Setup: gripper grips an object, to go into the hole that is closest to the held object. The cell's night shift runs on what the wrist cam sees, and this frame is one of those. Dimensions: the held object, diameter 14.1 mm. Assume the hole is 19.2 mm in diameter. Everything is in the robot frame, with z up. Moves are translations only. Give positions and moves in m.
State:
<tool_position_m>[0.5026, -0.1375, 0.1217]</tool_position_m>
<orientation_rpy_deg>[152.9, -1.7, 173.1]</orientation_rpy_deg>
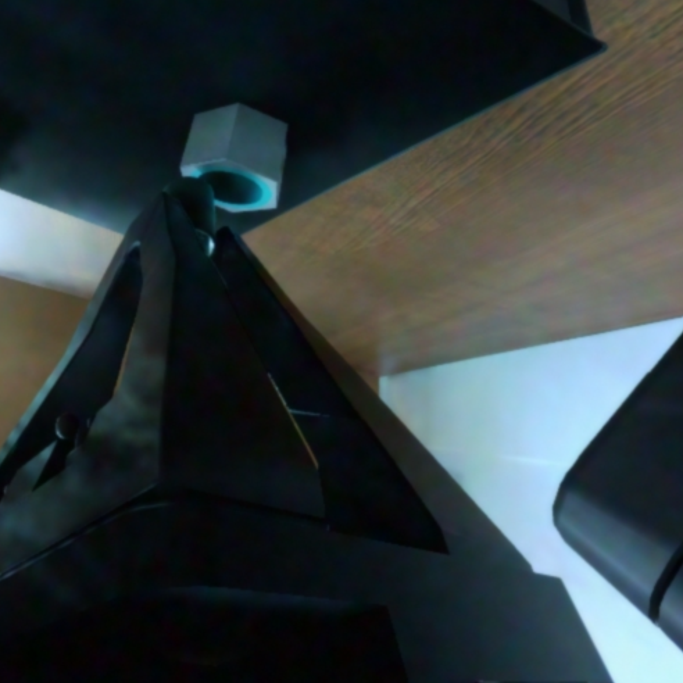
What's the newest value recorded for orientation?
[152.9, -1.7, 173.1]
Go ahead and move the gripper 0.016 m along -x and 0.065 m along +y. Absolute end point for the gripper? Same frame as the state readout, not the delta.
[0.4866, -0.0725, 0.1217]
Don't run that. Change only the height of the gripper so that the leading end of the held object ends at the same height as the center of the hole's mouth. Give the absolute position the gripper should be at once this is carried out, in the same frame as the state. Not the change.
[0.5026, -0.1375, 0.1151]
